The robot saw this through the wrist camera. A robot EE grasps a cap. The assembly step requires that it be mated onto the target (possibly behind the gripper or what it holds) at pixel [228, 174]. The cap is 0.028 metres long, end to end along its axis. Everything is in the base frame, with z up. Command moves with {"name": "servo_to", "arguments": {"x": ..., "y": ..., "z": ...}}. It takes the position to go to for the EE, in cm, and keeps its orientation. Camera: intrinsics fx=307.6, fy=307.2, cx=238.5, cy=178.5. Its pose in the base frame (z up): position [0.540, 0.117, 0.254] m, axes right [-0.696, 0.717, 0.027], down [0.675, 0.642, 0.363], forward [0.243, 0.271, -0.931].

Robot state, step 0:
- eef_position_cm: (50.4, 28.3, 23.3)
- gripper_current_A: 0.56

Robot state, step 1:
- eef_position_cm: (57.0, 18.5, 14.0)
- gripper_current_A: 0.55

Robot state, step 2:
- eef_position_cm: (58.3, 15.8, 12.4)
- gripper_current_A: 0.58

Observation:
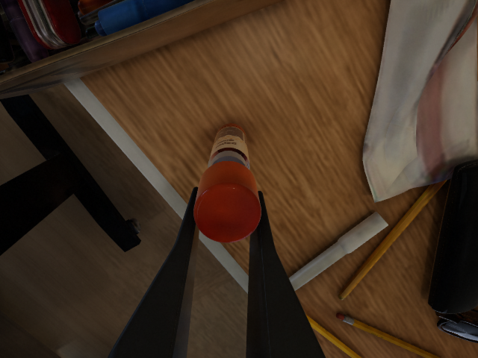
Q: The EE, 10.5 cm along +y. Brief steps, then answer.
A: Now at (58.3, 15.8, 12.4)
Move by (0.0, 10.5, 0.0)
x: 58.3 + 0.0 = 58.3
y: 15.8 + 10.5 = 26.3
z: 12.4 + 0.0 = 12.4
Final answer: {"name": "servo_to", "arguments": {"x": 58.3, "y": 26.3, "z": 12.4}}

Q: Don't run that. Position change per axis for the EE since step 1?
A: (1.3, -2.7, -1.6)

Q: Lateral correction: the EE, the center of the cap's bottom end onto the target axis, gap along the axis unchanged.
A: {"name": "servo_to", "arguments": {"x": 58.6, "y": 16.2, "z": 12.4}}
